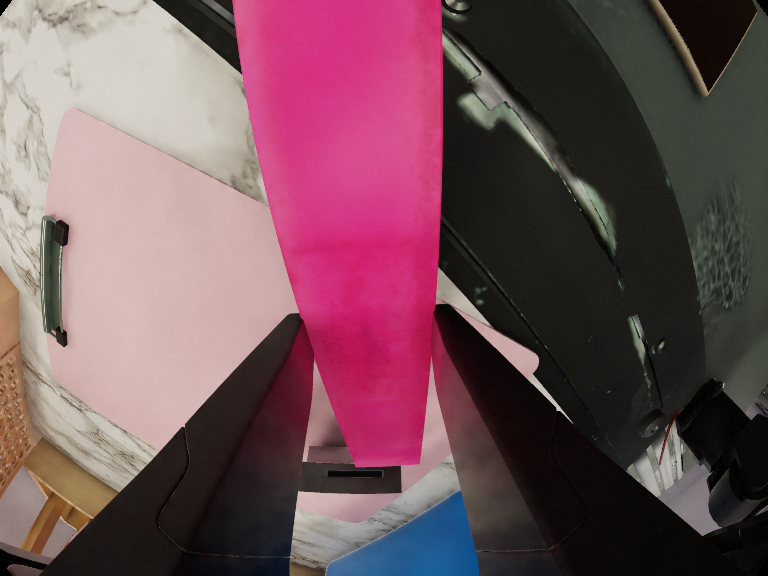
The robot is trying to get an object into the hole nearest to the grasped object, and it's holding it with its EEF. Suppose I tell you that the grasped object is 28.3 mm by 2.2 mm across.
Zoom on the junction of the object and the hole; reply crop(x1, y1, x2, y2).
crop(250, 286, 540, 576)
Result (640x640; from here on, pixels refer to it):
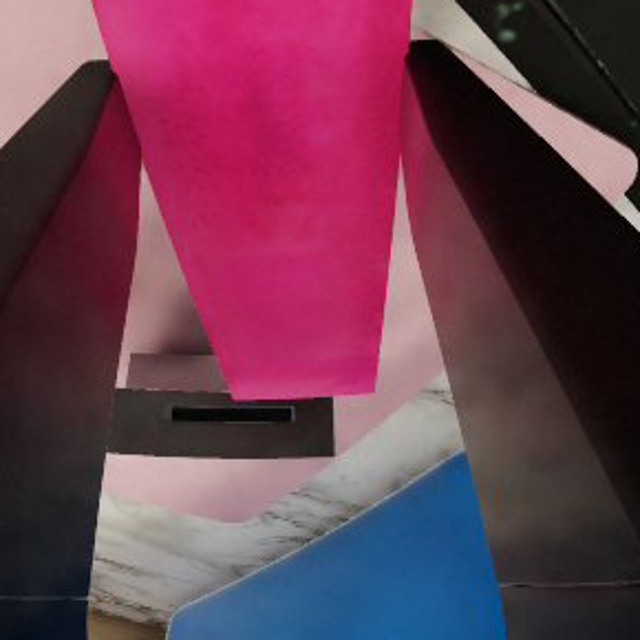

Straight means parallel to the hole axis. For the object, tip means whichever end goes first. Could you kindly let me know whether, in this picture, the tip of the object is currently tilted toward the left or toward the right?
The tip is tilted toward the right.

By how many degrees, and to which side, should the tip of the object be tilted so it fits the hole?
5° to the left

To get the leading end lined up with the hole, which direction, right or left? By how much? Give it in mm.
16 mm left

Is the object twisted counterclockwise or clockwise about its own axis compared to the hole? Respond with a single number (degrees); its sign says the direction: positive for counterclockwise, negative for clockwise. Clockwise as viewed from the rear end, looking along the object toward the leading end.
1

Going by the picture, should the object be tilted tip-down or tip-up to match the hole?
tip-up

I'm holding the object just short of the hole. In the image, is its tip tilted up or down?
Down

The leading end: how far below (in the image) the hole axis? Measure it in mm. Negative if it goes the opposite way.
-5

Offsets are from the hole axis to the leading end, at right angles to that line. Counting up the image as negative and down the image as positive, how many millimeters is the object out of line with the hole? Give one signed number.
-5 mm

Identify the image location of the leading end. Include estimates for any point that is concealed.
(303, 393)

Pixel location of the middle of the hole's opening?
(225, 414)

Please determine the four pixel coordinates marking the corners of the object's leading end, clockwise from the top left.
(234, 391), (372, 384), (373, 394), (234, 401)

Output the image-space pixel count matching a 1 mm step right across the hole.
4.7

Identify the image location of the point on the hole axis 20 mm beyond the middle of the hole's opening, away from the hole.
(219, 414)

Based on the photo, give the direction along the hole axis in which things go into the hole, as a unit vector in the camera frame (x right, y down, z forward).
[-0.03, 0.55, 0.84]

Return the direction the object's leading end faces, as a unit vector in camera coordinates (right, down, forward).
[0.05, 0.77, 0.64]

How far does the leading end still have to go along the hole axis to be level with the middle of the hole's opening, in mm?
Unclear from nearly end-on: roughly 8 to 25 mm. A look from the side would settle it.

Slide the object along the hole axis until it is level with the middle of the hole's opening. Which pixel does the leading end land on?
(301, 395)
